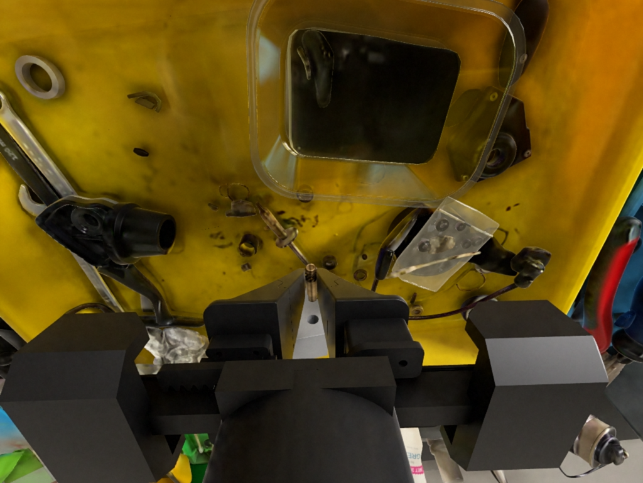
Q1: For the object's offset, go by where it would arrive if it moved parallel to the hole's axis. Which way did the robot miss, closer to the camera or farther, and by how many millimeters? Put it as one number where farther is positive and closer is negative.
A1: +8.0 mm
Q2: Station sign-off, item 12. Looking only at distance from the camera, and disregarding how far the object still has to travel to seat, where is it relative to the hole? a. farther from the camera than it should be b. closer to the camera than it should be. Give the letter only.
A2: a
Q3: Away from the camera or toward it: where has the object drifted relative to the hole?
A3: Away from it
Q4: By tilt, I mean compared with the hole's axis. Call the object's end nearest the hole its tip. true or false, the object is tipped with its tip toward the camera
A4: false
